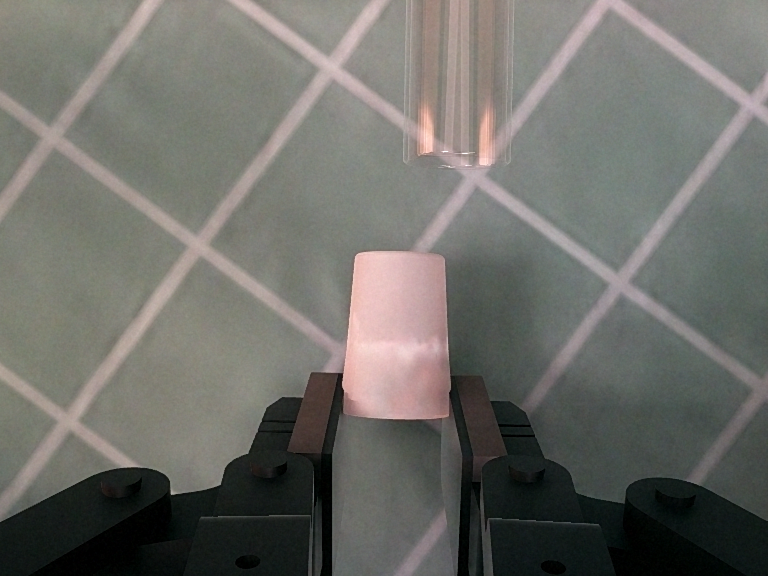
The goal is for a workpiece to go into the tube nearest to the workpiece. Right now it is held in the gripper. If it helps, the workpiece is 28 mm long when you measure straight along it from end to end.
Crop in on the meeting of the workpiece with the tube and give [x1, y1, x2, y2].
[190, 60, 630, 500]
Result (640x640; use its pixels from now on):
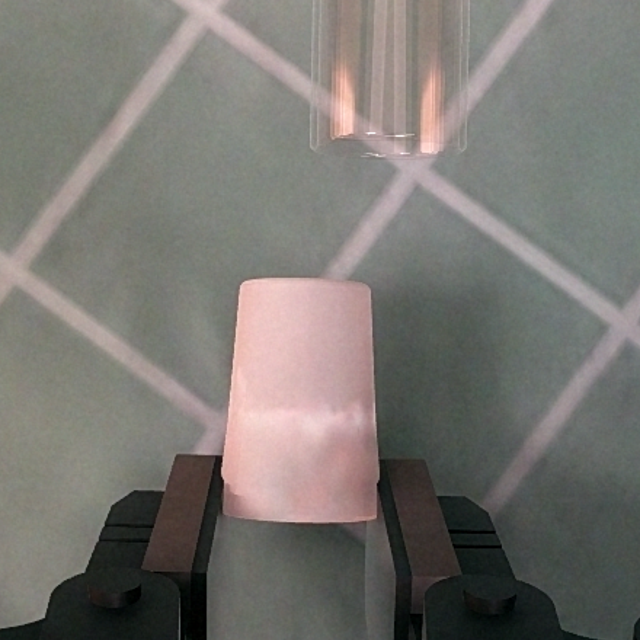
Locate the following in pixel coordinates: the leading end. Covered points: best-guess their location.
(305, 283)
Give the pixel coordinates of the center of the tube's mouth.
(387, 149)
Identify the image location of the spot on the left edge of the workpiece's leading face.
(240, 281)
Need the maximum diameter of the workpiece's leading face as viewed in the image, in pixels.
131 px
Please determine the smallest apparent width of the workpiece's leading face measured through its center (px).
12 px
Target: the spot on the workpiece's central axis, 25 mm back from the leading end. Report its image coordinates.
(300, 489)
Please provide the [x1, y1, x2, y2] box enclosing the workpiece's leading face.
[239, 276, 370, 288]
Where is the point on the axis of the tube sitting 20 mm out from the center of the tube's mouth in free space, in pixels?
(384, 307)
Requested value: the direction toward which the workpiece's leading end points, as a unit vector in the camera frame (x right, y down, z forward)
[0.03, -1.00, 0.05]
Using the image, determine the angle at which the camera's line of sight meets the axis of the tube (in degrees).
83°
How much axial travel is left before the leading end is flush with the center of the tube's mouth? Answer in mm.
17.3 mm
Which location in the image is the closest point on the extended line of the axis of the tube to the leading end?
(384, 285)
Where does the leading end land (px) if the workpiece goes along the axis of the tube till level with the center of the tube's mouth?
(308, 140)
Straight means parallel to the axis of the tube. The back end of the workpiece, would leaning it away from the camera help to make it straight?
Yes
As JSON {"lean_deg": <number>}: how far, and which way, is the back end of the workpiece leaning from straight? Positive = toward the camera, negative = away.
{"lean_deg": 4}
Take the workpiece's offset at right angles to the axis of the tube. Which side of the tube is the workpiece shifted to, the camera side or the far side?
The camera side, 7.3 mm.
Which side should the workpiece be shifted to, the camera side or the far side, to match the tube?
The far side, 7.3 mm.
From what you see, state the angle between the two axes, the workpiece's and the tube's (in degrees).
4°
